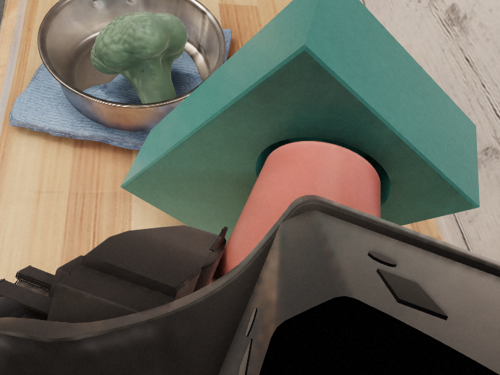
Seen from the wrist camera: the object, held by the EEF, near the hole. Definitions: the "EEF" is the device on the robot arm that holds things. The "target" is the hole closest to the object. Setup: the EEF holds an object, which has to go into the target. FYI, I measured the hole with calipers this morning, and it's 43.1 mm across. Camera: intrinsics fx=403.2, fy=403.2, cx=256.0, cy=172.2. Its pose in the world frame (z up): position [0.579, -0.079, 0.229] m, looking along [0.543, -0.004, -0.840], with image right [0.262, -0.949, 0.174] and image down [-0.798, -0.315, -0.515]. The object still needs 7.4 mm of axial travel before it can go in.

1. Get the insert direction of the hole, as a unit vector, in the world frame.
[1.00, 0.00, 0.00]
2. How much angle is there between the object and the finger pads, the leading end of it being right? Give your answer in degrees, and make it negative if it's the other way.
-2
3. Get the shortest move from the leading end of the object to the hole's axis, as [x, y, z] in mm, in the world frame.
[0.0, -2.7, -13.0]
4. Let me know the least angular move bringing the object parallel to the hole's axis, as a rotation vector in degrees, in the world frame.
[0, 0, 0]
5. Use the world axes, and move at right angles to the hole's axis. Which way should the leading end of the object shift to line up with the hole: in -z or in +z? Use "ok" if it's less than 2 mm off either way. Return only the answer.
-z
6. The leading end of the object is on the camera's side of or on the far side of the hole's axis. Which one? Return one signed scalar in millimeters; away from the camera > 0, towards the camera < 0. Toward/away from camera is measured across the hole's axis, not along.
-13.3
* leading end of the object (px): (320, 177)
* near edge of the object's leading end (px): (328, 141)
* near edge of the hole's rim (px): (329, 139)
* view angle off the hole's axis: 56 degrees
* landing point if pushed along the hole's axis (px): (325, 157)
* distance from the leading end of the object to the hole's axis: 13.3 mm
